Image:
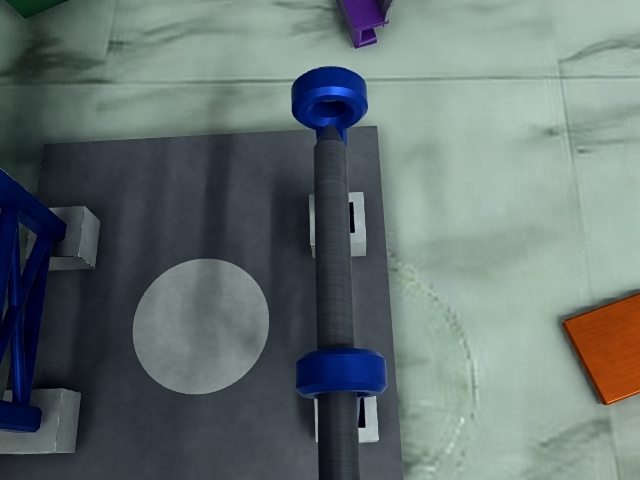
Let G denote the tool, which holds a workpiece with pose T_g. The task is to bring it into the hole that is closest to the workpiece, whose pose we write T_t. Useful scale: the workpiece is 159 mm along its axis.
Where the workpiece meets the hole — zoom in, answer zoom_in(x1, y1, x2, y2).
zoom_in(250, 70, 420, 240)
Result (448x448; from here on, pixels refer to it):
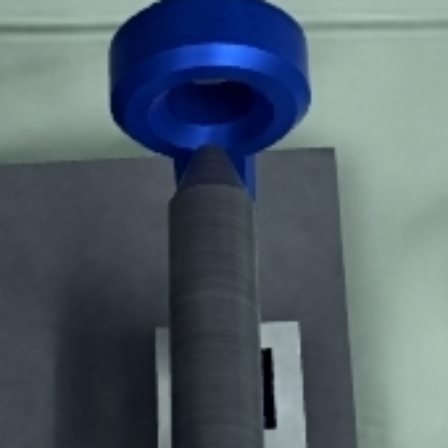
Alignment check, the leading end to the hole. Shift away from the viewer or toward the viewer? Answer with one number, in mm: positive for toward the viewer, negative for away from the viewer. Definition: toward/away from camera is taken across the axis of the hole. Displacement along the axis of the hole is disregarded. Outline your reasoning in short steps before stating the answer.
Leading end at (209, 151), hole at (210, 115)
Gap along the axis ≈ 4.1 mm
Pushed straight in, it lands at (208, 125)
Its miss has a component of 9.9 px away from the viewer
Scale that way ≈ 3.96 px/mm
Offset = 9.9 / 3.96 = 2.5 mm
Final answer: +2.5
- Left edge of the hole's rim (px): (150, 118)
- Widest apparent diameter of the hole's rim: 117 px
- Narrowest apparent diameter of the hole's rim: 65 px
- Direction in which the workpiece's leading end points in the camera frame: [-0.02, -0.92, 0.40]
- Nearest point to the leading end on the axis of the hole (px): (211, 141)
